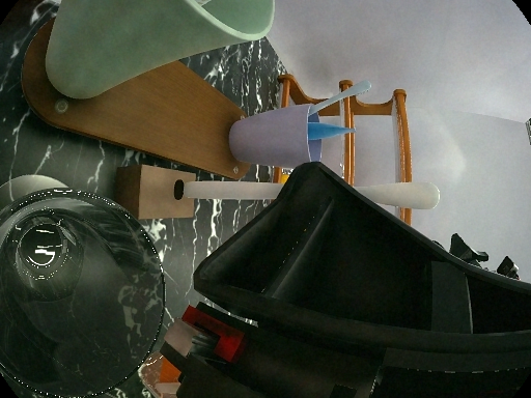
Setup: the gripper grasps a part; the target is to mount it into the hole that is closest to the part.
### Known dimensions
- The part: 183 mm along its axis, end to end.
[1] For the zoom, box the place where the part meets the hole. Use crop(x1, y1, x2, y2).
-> crop(150, 120, 260, 230)
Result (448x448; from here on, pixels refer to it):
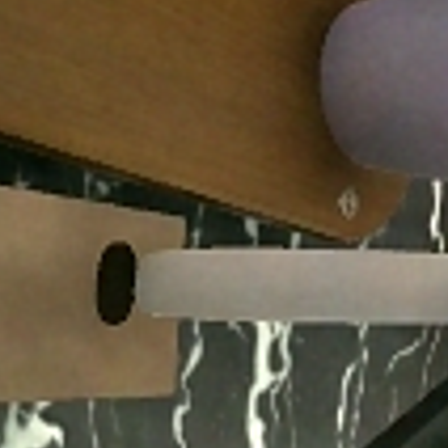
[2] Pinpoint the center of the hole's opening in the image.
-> (116, 283)
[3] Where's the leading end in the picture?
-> (139, 283)
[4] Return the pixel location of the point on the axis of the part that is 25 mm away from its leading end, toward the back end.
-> (206, 283)
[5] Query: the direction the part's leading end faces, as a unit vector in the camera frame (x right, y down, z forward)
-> [-0.80, -0.04, 0.60]
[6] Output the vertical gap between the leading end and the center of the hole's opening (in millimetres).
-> 0 mm
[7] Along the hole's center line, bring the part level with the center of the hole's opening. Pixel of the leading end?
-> (139, 283)
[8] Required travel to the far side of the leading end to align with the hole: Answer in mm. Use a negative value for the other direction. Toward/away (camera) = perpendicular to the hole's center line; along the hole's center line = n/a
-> -7
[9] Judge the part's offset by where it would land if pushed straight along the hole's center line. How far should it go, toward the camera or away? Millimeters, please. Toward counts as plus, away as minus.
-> +7 mm
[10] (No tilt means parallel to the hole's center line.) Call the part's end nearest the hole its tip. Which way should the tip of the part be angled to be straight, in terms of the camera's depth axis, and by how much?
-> Toward the camera, 12°
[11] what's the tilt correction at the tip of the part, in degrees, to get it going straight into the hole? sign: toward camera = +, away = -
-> +12°
